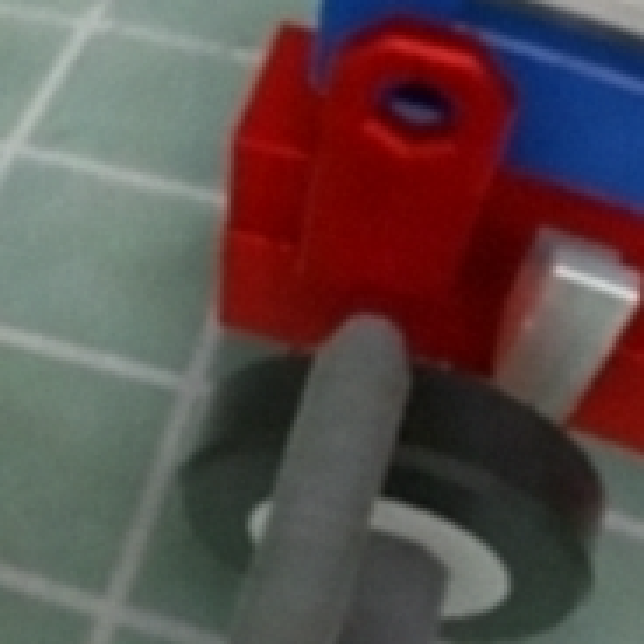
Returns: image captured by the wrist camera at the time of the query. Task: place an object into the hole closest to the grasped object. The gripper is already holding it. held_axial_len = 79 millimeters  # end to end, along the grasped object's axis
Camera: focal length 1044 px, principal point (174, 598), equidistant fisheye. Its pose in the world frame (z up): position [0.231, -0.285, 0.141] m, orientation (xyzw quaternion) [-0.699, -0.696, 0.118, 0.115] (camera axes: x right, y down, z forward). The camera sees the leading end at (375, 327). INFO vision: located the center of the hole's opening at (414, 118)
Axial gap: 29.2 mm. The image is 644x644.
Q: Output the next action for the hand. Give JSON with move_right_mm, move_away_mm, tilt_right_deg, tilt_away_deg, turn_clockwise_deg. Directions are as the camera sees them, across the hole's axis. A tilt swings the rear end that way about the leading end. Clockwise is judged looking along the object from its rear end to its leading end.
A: {"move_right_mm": -1.5, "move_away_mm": 2.6, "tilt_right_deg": 1, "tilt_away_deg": -9, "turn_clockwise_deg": 0}
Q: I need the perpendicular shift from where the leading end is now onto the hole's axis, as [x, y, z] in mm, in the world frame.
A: [-0.5, -1.5, -2.6]
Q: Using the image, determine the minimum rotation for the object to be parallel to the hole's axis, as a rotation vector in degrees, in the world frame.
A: [-3, -9, 1]
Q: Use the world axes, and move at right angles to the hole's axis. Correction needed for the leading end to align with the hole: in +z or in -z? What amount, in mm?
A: 3 mm -z
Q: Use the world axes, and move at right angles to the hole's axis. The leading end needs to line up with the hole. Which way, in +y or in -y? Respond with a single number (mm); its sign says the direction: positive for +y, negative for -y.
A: -1
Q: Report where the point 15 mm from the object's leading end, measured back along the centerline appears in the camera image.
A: (327, 489)
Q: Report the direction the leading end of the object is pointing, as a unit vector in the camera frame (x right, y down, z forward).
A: [0.31, -0.94, 0.16]
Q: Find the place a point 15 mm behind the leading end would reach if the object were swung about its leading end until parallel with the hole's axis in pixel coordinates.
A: (333, 479)
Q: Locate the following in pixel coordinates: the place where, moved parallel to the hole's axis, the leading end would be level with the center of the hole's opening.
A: (433, 105)
